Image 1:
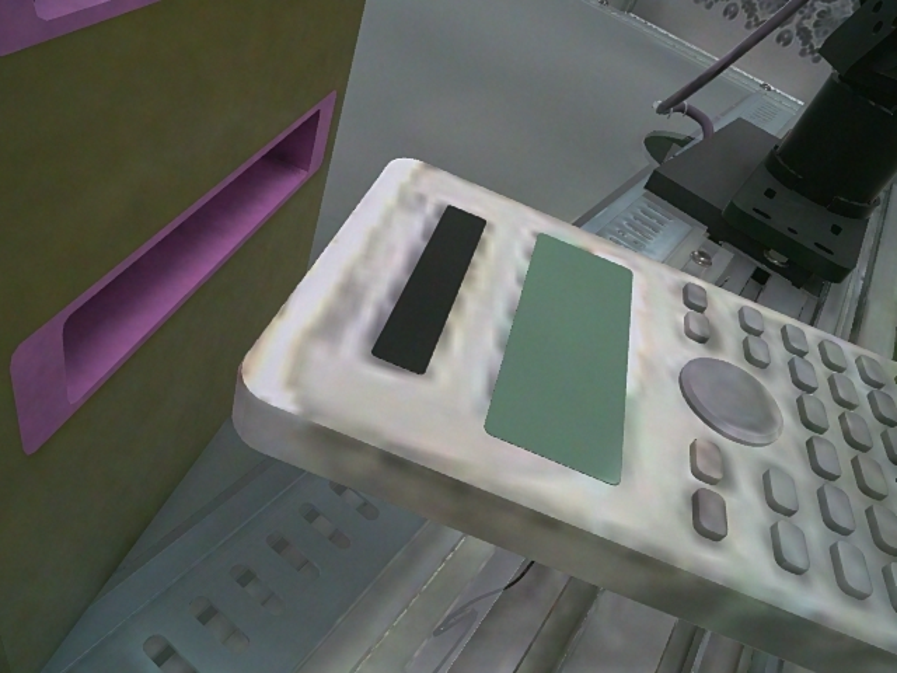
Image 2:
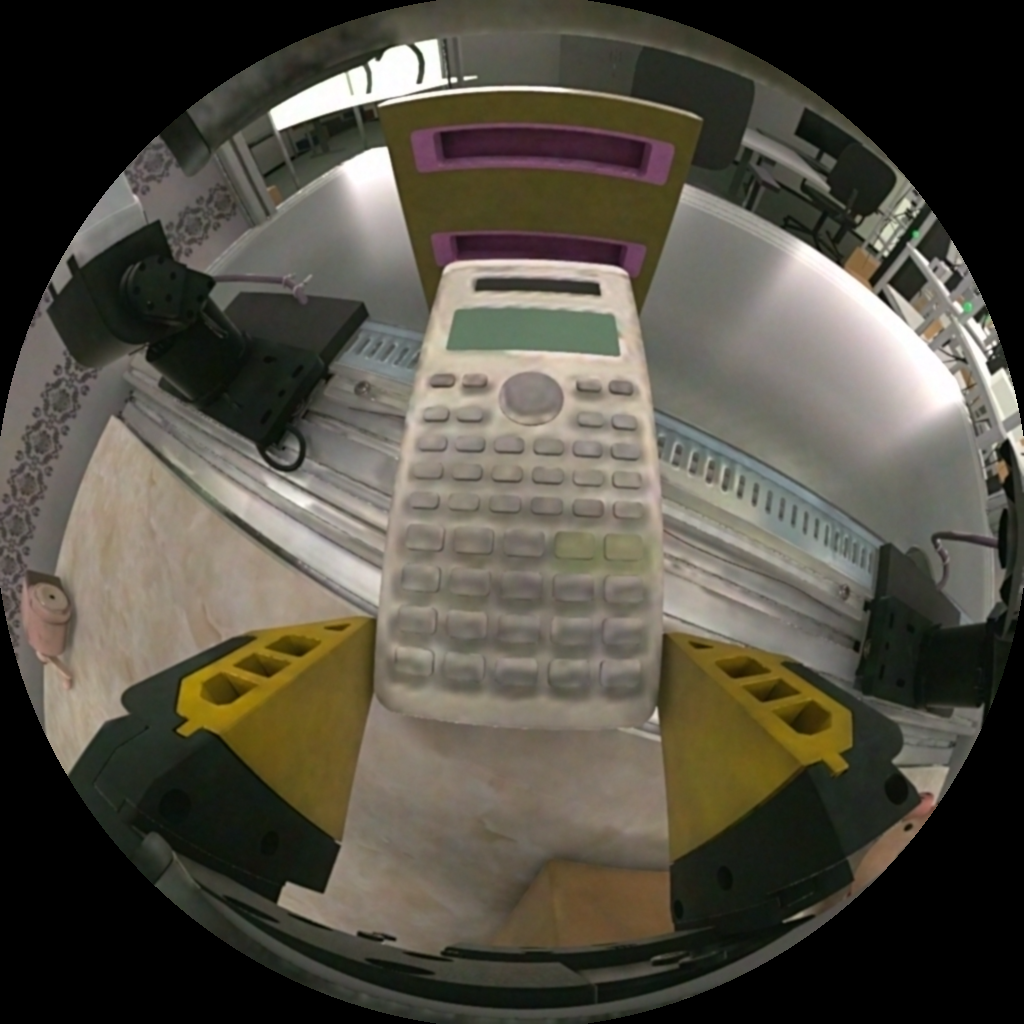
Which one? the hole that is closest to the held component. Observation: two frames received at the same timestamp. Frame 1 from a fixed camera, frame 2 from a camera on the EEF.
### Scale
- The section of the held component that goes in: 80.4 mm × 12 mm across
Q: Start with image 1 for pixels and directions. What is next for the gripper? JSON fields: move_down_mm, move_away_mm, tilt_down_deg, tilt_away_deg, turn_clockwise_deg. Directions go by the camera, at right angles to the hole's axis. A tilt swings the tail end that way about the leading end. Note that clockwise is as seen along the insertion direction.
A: {"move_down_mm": 1.1, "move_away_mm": 1.2, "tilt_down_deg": 1, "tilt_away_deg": -1, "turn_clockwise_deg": 1}
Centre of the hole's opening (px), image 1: x=222, y=225
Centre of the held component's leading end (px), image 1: x=324, y=262
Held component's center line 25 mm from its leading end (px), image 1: x=449, y=313
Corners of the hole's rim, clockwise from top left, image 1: x=61, y=322, x=321, y=106, x=308, y=173, x=68, y=409
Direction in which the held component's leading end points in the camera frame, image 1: [-0.92, -0.38, -0.01]
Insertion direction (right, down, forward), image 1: [-0.92, -0.39, 0.00]
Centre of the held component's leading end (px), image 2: x=536, y=269
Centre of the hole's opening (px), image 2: x=538, y=249
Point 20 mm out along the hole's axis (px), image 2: x=536, y=271
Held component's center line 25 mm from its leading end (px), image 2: x=535, y=302
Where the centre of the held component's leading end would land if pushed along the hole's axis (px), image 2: x=537, y=247
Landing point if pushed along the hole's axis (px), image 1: x=222, y=218

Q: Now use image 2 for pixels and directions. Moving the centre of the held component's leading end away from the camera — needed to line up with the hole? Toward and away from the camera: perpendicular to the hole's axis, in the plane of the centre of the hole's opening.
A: Yes
